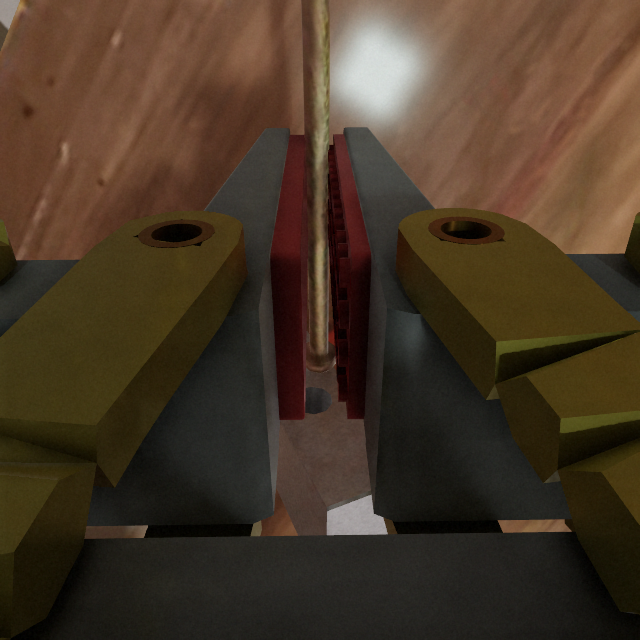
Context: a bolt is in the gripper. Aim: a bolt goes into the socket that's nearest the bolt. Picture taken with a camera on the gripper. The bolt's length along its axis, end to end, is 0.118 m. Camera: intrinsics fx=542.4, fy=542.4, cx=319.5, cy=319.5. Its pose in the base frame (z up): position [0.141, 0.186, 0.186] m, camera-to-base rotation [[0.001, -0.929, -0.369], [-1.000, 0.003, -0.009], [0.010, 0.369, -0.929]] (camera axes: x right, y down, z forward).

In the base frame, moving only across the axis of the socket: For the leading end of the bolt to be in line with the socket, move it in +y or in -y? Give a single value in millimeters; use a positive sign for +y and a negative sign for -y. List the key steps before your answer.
Move right ≈ -1.7 mm, along [0.00, -1.00, 0.00]
Move away from the camera ≈ -0.7 mm, along [0.22, 0.00, -0.98]
y: -1.7 × -1.0 + -0.7 × 0.0 = 1.7 mm
Final answer: +1.7
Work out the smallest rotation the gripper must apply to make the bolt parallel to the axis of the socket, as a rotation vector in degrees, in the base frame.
[0, 7, -1]
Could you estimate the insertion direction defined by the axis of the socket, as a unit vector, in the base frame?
[-0.98, 0.00, -0.22]
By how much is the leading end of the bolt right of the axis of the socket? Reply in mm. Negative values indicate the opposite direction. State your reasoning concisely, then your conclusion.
Leading end at (319, 362), socket at (312, 400)
Gap along the axis ≈ 12.0 mm
Pushed straight in, it lands at (319, 398)
Its miss has a component of 6.4 px right
Scale that way ≈ 3.81 px/mm
Offset = 6.4 / 3.81 = 1.7 mm
Final answer: +1.7
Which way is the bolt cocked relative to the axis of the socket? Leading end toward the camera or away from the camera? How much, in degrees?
Away, 7 degrees
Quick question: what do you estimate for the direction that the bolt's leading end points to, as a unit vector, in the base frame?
[-0.94, -0.01, -0.33]
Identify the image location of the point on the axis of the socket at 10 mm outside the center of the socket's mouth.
(312, 370)
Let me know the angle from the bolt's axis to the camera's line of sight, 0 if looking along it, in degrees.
44 degrees
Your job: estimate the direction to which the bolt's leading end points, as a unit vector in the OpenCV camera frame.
[0.01, 0.75, 0.66]
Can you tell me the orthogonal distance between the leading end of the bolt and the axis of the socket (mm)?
1.8 mm
